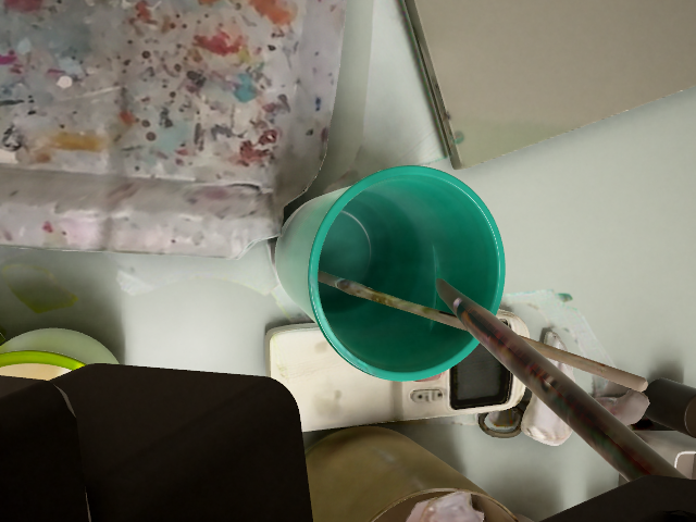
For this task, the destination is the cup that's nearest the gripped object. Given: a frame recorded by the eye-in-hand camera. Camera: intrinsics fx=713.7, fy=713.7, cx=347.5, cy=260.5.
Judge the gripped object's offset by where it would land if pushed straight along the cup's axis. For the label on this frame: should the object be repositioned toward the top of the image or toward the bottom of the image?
Top
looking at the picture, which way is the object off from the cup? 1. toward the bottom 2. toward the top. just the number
1
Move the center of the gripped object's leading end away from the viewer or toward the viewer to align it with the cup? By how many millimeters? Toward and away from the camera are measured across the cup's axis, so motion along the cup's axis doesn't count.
4.6 mm toward
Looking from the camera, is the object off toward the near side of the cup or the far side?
Far side
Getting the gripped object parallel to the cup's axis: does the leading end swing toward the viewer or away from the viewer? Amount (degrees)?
9.6° toward
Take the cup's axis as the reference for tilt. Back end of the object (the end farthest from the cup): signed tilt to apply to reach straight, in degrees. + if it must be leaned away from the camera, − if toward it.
9.6°
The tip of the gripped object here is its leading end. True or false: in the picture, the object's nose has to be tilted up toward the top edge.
False
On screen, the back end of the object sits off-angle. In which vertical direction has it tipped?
Down
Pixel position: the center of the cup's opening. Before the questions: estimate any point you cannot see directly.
(410, 274)
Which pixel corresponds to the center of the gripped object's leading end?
(437, 284)
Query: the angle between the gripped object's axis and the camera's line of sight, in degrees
16.4
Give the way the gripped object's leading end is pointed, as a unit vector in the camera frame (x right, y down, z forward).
[-0.09, -0.16, 0.98]
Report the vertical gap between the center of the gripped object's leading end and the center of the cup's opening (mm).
17.8
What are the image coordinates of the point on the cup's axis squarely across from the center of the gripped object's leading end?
(427, 278)
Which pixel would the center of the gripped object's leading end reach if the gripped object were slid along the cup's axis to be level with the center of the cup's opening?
(420, 280)
